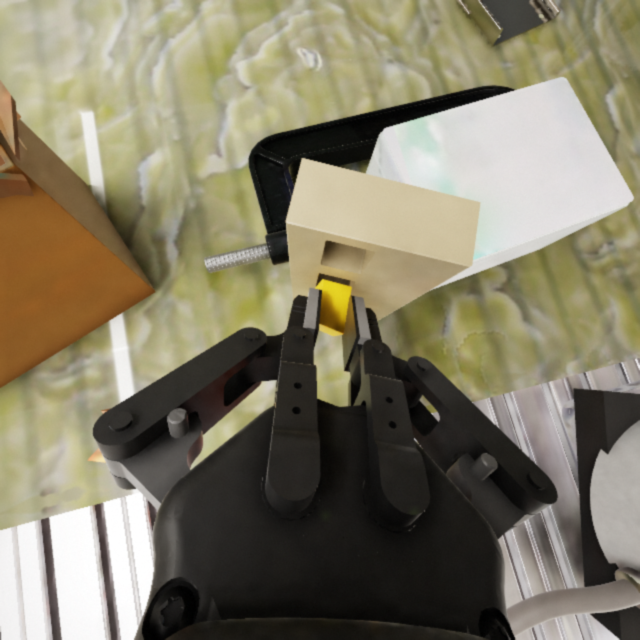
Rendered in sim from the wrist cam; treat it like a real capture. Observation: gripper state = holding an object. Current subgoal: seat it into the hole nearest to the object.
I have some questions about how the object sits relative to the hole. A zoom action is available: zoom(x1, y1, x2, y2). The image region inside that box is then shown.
zoom(280, 240, 390, 350)
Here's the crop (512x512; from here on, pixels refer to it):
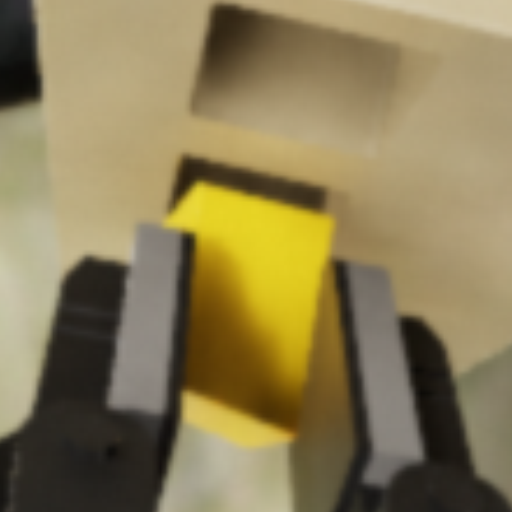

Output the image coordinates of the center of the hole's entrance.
[252, 208]

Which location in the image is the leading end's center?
[244, 220]

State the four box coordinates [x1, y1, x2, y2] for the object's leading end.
[161, 180, 337, 255]

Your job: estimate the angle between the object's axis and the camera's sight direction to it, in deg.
75°

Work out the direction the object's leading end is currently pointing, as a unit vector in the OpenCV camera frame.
[0.20, -0.97, 0.14]

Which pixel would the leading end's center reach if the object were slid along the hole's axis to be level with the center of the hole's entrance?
[248, 203]

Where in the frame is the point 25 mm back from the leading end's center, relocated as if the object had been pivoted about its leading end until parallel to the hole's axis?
[202, 413]

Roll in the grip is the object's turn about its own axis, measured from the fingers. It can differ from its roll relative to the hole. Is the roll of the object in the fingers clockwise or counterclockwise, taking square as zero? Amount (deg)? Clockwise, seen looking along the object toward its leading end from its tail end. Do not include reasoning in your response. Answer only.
Clockwise, 5°

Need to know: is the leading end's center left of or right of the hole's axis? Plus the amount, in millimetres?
Left, 0.7 mm

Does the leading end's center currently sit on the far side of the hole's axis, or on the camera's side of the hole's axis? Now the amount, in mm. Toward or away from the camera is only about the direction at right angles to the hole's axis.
Camera's side, 1.6 mm

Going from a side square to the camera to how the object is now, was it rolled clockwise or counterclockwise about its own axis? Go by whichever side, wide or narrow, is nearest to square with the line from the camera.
Clockwise

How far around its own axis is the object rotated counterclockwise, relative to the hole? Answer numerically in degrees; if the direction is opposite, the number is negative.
-8

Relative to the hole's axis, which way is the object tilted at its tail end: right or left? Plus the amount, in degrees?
Right, 1°

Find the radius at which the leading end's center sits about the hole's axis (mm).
1.8 mm
